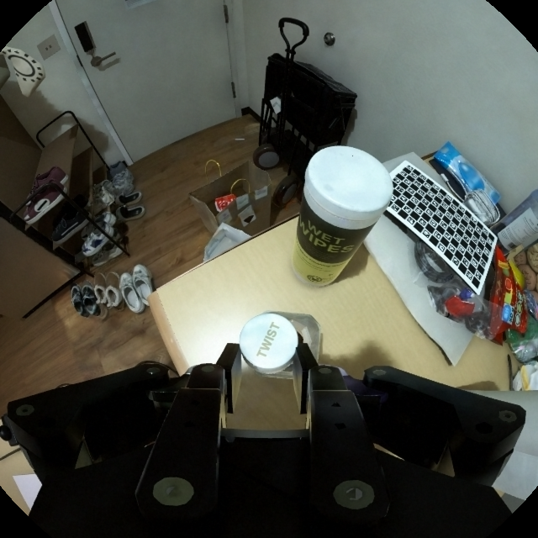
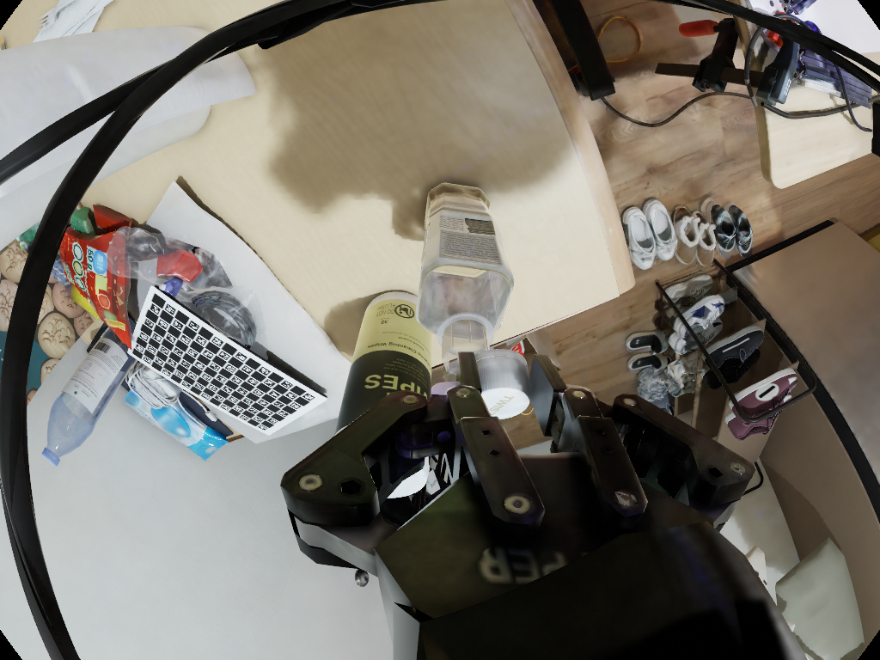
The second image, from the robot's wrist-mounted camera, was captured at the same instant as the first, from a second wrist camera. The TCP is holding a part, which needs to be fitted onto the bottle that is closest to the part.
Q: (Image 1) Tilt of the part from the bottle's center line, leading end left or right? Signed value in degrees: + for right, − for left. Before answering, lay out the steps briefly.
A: Leading end at [268, 347]
20 mm back along its center line: [268, 341]
If it were straight, that would be at [268, 346]
The difference has a component of 0.6 px left
At about 1.99 px/mm, that's 0.6 / 1.99 = 0.3 mm
Its back end leans asin(0.3 / 20) = 1° that way, so its leading end points right
So: +1

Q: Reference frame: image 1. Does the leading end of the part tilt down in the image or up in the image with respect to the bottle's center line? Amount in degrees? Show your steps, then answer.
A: Leading end at [268, 347]
20 mm back along its center line: [268, 341]
If it were straight, that would be at [268, 346]
The difference has a component of 5.0 px up in the image
At about 1.95 px/mm, that's 5.0 / 1.95 = 2.6 mm
Its back end leans asin(2.6 / 20) = 7° that way, so its leading end points down in the image
So: Down, 7 deg

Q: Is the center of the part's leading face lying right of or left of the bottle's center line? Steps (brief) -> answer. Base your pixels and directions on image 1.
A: Leading end at [268, 347], bottle at [290, 340]
Gap along the axis ≈ 10.2 mm
Pushed straight on, it lands at [269, 348]
Its miss has a component of 21.7 px left
Scale that way ≈ 1.59 px/mm
Offset = 21.7 / 1.59 = 13.6 mm
So: Left

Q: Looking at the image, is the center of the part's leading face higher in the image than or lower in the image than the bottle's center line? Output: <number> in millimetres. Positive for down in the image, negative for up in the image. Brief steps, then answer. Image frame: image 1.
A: Leading end at [268, 347], bottle at [290, 340]
Gap along the axis ≈ 10.2 mm
Pushed straight on, it lands at [269, 348]
Its miss has a component of 7.9 px down in the image
Scale that way ≈ 1.57 px/mm
Offset = 7.9 / 1.57 = 5.0 mm
So: +5.0

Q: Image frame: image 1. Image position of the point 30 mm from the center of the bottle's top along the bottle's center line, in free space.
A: [295, 335]

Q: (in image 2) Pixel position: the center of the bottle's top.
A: [467, 360]

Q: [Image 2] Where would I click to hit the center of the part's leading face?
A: [495, 368]

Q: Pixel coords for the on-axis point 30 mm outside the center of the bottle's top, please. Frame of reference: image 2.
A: [469, 405]

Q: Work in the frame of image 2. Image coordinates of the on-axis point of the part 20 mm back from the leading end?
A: [499, 402]

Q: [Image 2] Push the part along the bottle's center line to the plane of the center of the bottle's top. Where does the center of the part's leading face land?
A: [493, 354]
